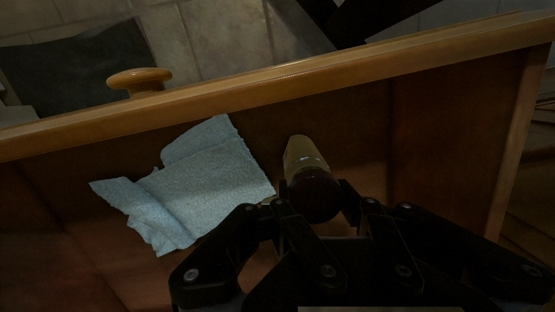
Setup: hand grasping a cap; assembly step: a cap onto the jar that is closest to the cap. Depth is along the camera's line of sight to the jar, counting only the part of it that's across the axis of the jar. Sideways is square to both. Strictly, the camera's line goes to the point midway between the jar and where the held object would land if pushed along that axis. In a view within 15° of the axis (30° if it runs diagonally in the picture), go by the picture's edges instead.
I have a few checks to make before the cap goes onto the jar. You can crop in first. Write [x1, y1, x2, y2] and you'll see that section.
[270, 140, 370, 240]
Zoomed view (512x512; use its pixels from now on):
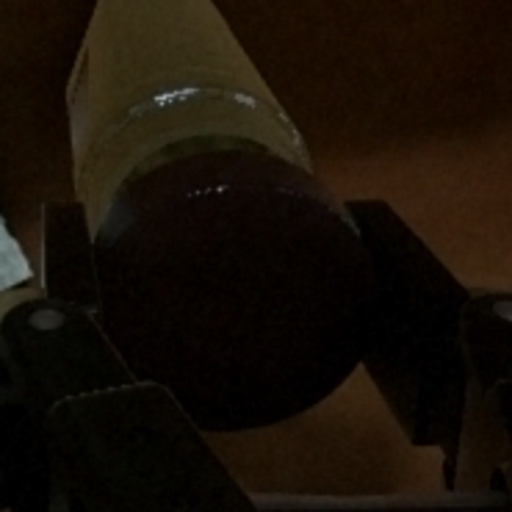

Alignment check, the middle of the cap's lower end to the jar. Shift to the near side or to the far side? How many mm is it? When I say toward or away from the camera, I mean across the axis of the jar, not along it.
near side, 4.2 mm

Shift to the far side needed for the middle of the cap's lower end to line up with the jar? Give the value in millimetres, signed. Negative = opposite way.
-4.2

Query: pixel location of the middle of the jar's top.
(208, 228)

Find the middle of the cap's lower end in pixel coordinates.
(219, 272)

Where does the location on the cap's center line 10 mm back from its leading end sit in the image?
(231, 308)

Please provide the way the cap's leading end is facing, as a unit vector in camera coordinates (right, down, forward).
[-0.01, -0.37, 0.93]

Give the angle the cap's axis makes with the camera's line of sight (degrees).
34 degrees

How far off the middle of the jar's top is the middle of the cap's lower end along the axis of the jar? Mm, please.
6.7 mm

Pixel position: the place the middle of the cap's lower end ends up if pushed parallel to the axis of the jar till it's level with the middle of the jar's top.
(211, 250)

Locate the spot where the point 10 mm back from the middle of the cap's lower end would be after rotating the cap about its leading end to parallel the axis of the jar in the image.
(231, 307)
